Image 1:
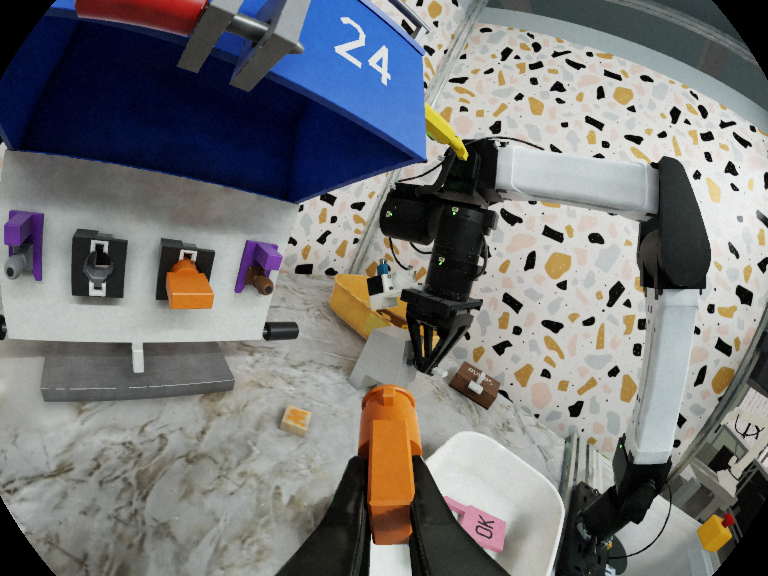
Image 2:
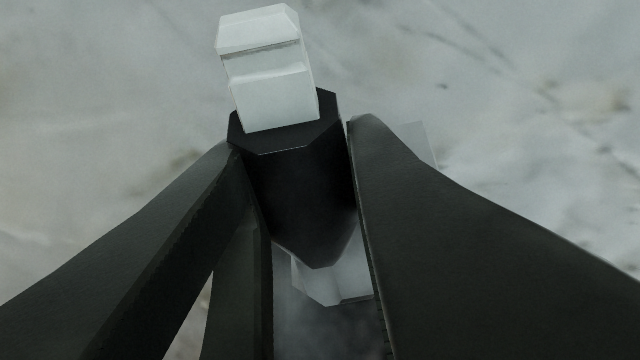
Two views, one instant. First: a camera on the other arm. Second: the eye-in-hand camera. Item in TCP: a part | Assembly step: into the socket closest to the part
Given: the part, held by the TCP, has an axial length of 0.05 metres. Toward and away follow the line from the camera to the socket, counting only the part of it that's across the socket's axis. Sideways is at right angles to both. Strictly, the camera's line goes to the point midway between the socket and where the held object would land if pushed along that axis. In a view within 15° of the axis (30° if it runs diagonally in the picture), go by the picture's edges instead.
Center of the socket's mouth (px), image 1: (411, 359)
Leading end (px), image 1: (413, 360)
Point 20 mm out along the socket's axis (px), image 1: (424, 364)
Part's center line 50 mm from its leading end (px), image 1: (445, 375)
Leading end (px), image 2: (321, 250)
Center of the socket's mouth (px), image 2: (343, 257)
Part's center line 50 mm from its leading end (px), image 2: (251, 13)
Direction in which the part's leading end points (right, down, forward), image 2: [0.20, 0.74, 0.65]
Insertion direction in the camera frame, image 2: [0.20, 0.71, 0.68]
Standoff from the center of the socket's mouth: 0.13 cm
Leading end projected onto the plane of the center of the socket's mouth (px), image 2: (323, 254)
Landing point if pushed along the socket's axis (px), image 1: (412, 360)
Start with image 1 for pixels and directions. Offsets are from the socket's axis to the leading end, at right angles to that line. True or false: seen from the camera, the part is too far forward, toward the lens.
False
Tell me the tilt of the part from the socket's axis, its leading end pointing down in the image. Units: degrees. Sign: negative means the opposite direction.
-2.6
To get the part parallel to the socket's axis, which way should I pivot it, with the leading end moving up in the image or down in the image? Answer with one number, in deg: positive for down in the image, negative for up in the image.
2.6
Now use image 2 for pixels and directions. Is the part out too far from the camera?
Yes
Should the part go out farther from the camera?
No
